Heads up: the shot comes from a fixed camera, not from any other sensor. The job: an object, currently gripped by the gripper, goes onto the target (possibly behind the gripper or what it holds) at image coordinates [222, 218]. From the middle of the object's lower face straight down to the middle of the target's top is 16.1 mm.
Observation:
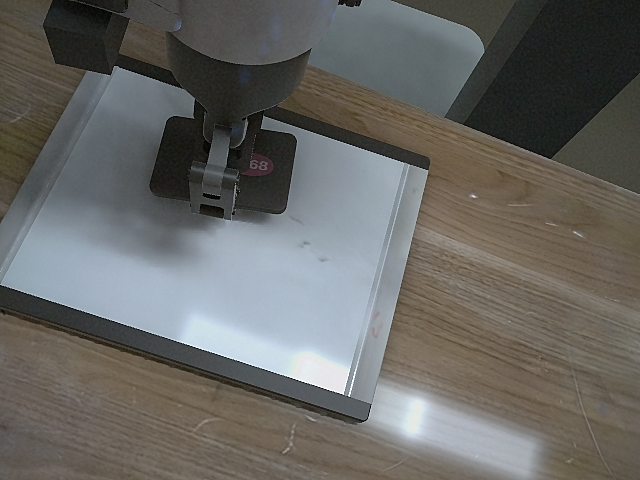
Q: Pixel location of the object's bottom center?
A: (225, 166)
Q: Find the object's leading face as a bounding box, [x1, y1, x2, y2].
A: [148, 118, 297, 216]
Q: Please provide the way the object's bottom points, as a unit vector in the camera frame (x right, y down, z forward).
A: [-0.09, 0.39, 0.92]
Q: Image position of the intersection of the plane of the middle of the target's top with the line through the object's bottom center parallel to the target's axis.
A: (225, 176)
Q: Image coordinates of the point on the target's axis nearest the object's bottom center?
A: (221, 208)
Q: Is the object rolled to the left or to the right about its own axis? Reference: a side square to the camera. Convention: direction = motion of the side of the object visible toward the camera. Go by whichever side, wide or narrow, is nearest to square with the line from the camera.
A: left
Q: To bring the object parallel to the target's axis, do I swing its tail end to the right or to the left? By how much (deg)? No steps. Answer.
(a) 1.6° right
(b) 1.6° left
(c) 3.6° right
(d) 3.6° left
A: c
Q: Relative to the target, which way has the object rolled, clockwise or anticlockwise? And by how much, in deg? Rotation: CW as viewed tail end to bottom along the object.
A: 9.0° anticlockwise
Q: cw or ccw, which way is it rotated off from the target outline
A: ccw
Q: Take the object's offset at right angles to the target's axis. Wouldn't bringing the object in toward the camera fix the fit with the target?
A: Yes
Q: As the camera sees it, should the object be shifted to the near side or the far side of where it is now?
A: the near side
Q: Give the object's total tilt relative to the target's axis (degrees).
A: 3.8
